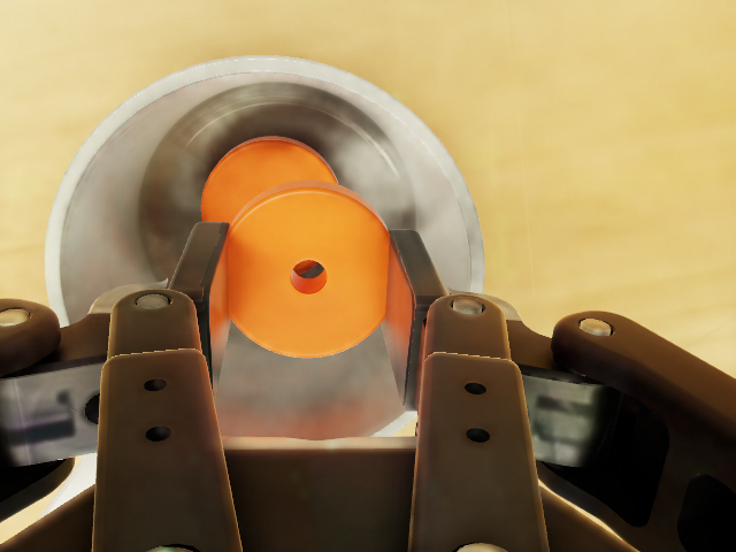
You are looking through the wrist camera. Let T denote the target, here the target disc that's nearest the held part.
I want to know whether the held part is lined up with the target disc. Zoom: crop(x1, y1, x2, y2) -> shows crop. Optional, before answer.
crop(100, 30, 520, 450)
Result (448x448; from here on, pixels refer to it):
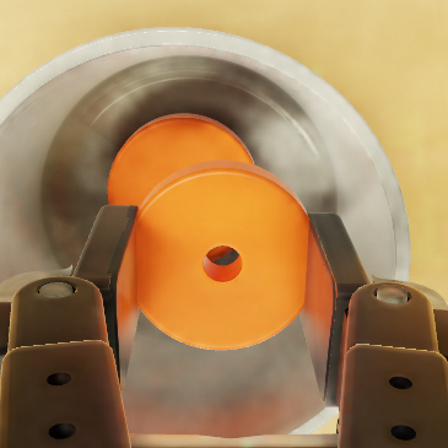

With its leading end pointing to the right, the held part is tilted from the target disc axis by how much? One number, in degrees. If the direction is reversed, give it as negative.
0

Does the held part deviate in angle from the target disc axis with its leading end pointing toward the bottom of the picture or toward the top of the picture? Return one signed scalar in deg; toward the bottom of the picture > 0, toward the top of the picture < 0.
-1

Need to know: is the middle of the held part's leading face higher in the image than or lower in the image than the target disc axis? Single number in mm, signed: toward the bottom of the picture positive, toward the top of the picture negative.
3.7

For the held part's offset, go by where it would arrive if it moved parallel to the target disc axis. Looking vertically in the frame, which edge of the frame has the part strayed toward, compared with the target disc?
The bottom edge
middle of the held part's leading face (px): [222, 248]
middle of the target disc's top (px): [184, 195]
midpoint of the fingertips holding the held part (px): [222, 253]
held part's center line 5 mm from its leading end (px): [222, 255]
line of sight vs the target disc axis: 13 deg
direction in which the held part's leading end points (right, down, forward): [-0.08, -0.31, 0.95]
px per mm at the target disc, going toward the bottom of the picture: 4.1
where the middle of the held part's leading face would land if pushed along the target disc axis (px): [223, 209]
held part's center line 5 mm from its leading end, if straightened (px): [222, 255]
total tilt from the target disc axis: 1 deg
